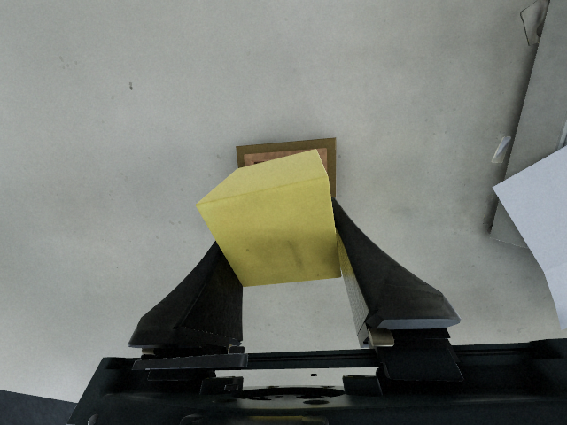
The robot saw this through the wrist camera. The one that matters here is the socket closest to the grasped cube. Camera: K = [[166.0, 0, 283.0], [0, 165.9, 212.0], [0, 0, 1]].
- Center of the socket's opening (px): (286, 192)
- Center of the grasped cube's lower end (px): (284, 195)
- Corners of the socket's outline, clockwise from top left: (250, 160), (320, 155), (321, 223), (256, 226)
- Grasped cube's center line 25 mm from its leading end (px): (282, 211)
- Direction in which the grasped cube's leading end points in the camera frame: [0.09, -0.51, 0.86]
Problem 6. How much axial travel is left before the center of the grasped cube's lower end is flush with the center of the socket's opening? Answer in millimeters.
Hard to tell from nearly end-on: about 8 to 24 mm. A side view would settle it.
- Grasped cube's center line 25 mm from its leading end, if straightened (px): (281, 199)
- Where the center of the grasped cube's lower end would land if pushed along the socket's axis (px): (286, 194)
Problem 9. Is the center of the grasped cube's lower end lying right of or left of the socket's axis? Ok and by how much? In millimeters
0.1 mm left
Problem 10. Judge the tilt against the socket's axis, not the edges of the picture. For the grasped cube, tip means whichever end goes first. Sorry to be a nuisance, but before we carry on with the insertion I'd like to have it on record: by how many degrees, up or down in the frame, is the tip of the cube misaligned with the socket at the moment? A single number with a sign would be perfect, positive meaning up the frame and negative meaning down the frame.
+20°
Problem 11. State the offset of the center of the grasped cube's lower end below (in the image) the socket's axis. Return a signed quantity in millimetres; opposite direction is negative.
1.1
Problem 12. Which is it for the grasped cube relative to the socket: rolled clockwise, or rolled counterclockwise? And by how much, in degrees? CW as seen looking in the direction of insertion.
9° counterclockwise
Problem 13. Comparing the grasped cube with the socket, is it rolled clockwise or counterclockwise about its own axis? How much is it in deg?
9° counterclockwise
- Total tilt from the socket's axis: 20°
